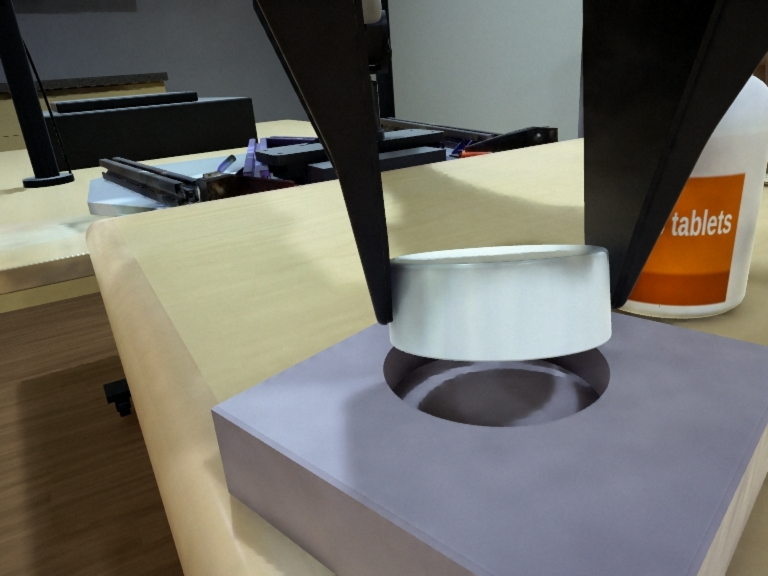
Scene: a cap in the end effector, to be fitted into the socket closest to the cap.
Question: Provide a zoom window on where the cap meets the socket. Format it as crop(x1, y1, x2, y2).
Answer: crop(340, 190, 720, 570)
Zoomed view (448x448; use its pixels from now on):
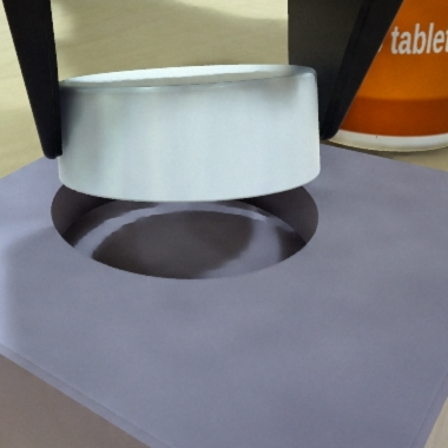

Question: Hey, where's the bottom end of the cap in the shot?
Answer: (184, 170)

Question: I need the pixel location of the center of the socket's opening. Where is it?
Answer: (179, 202)

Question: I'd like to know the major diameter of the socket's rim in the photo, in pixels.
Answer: 267

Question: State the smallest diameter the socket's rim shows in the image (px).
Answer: 130

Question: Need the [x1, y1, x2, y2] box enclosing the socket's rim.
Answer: [51, 149, 318, 278]

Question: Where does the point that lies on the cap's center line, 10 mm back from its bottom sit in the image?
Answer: (182, 114)

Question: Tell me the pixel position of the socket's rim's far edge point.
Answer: (179, 149)

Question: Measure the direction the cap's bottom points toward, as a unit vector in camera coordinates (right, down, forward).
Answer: [0.07, 0.99, 0.12]

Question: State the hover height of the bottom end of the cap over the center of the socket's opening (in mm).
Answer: 6.5

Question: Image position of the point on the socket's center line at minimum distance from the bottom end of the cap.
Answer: (179, 170)

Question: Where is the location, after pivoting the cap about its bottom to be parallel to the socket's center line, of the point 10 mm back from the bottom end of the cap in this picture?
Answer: (184, 117)

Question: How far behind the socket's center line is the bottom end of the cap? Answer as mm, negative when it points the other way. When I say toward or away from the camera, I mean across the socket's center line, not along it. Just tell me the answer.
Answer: -0.2

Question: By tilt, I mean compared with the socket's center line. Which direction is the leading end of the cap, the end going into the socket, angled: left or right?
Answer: right

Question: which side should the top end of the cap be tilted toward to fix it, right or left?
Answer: right

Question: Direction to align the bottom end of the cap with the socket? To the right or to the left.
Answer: left

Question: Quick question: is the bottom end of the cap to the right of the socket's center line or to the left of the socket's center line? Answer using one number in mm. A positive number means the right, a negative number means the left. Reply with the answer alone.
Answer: 0.9

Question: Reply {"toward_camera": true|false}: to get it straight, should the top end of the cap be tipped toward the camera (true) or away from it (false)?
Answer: {"toward_camera": true}

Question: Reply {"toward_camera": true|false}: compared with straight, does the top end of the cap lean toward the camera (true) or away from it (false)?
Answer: {"toward_camera": false}
